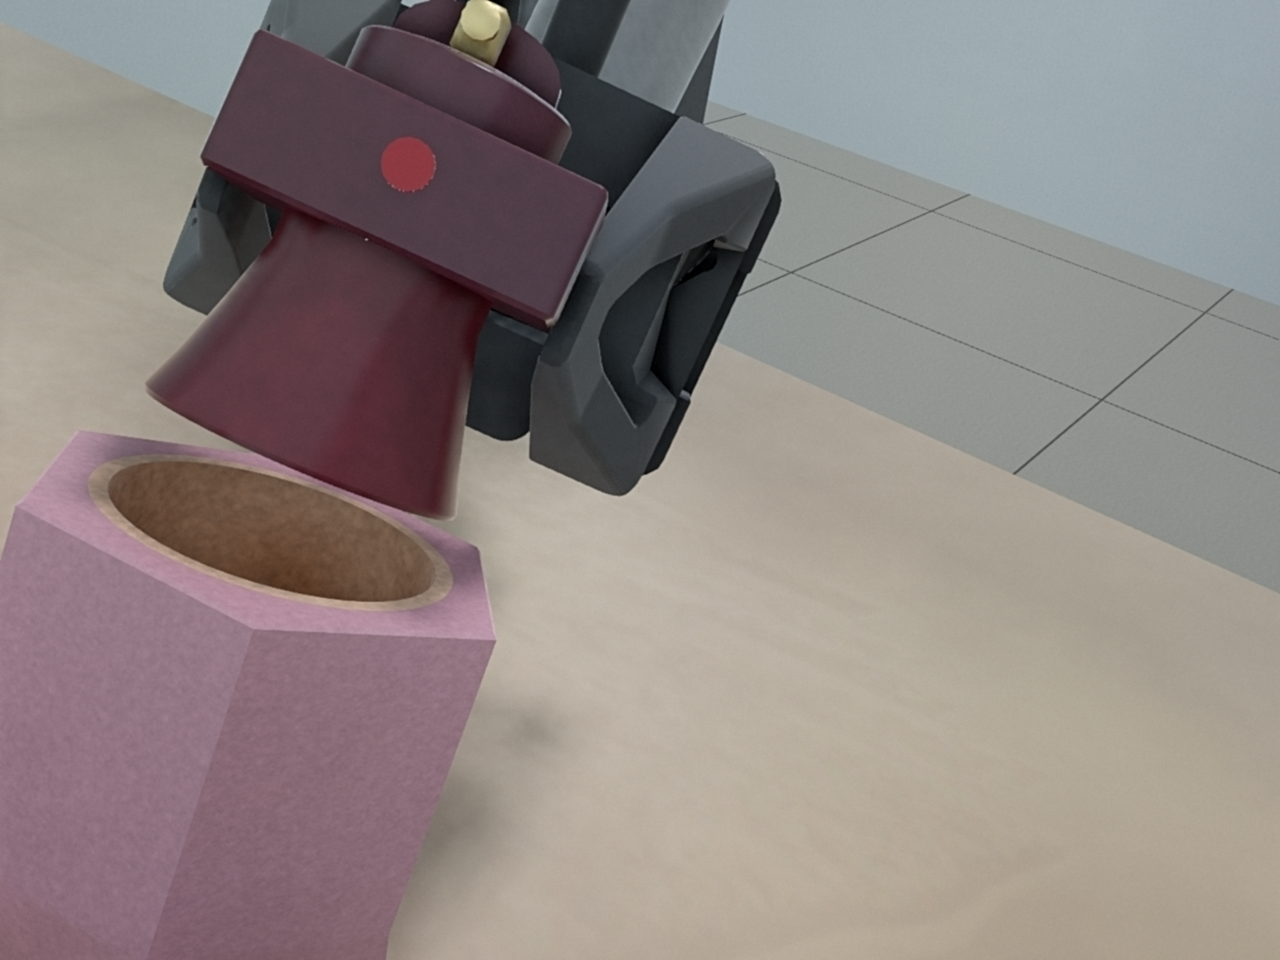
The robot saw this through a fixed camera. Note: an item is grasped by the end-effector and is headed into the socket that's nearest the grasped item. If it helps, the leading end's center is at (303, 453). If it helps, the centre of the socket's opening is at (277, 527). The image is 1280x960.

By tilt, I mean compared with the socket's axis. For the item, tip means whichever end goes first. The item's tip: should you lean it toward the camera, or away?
away
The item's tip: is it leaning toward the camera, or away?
toward
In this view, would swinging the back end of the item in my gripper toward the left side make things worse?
No
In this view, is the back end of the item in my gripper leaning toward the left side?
No
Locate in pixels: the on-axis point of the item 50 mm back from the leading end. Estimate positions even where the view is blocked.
(455, 111)
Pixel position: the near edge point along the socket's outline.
(259, 584)
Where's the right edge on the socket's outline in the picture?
(436, 574)
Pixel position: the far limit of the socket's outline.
(292, 481)
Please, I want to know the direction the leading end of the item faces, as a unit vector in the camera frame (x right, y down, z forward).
[-0.41, 0.91, 0.03]
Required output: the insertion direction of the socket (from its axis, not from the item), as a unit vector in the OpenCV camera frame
[-0.35, 0.91, 0.21]
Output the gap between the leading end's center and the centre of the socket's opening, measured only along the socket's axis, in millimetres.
11 mm
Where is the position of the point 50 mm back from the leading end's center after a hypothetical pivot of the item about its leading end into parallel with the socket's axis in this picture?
(420, 91)
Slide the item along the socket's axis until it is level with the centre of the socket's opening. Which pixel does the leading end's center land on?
(279, 528)
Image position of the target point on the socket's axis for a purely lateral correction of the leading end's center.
(301, 452)
